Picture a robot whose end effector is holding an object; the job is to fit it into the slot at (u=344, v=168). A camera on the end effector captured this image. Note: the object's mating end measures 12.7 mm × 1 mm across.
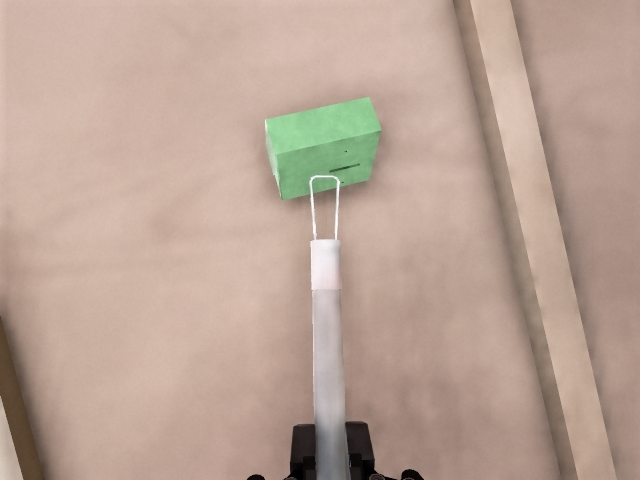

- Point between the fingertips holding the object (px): [329, 432]

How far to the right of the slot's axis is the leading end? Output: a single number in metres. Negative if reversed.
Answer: -0.009

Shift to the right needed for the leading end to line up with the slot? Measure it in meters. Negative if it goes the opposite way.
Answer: 0.009
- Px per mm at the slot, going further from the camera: 1.1
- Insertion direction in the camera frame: [-0.27, -0.90, 0.34]
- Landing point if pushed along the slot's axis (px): [322, 171]
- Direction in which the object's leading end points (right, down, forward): [-0.02, -0.98, 0.20]
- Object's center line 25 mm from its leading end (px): [325, 233]
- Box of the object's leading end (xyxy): [310, 174, 337, 175]

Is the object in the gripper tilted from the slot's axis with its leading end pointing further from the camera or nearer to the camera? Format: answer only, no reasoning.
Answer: Nearer

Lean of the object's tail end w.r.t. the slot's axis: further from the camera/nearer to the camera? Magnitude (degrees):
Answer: 6.9° further
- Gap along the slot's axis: 0.002 m

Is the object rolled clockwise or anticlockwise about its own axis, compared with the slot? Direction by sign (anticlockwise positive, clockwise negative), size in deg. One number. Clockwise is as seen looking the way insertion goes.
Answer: -0.8

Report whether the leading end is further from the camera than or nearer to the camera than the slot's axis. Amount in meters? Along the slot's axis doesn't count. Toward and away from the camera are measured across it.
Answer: 0.004 m nearer

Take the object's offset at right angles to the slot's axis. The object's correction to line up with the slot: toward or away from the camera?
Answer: Away

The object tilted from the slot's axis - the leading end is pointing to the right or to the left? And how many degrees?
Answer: 15.5° right

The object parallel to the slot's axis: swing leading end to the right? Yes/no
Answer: No
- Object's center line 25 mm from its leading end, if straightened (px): [340, 228]

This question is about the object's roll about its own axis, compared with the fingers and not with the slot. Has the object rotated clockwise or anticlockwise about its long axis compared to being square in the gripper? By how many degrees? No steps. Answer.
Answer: 2.5° clockwise
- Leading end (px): [324, 175]
